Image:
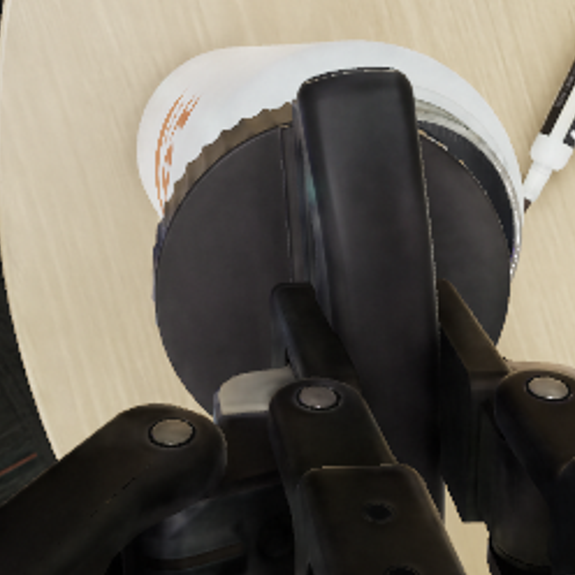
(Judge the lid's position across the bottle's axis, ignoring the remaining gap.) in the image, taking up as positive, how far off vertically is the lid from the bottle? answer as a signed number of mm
-1 mm

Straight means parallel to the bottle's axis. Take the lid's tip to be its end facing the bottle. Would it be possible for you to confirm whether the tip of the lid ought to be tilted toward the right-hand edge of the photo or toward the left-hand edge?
It ought to be tilted toward the left-hand edge.

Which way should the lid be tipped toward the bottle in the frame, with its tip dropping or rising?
dropping

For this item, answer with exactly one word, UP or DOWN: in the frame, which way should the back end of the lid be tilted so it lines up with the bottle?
UP

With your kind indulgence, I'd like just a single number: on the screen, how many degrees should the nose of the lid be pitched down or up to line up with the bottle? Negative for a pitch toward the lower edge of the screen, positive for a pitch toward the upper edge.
-6°

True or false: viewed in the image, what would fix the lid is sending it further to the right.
True

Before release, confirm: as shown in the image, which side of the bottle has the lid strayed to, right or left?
Left
